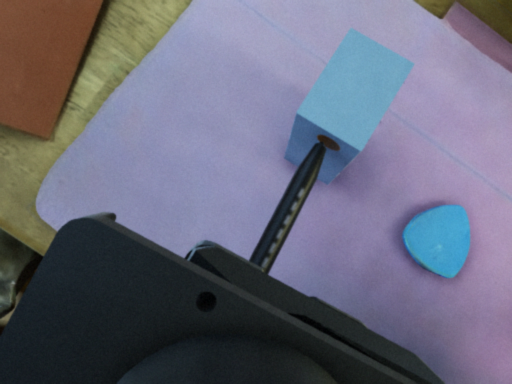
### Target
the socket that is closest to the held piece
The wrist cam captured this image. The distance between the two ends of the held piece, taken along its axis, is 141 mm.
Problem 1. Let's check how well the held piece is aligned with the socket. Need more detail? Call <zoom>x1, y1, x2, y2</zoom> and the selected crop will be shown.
<zoom>250, 100, 370, 220</zoom>
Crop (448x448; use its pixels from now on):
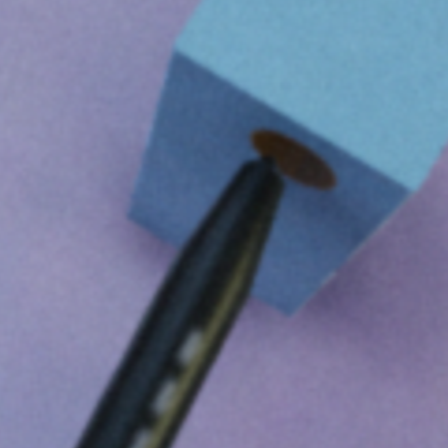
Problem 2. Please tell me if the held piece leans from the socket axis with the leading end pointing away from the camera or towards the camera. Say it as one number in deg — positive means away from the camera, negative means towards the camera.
-3.2
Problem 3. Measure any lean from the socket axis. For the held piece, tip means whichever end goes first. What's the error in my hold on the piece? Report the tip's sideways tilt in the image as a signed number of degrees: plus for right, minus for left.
-4.5°
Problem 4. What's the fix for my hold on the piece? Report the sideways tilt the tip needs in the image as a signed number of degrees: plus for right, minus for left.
4.5°
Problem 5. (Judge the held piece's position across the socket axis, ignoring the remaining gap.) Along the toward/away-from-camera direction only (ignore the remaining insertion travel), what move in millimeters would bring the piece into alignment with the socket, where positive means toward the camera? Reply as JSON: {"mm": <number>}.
{"mm": -2.1}
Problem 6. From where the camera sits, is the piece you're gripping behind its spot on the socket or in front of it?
In front
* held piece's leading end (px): (273, 154)
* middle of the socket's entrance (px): (292, 159)
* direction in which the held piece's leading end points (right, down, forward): [0.46, -0.88, 0.09]
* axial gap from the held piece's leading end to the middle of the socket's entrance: 1.4 mm
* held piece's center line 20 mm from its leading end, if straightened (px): (189, 289)
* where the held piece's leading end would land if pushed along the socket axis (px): (279, 145)
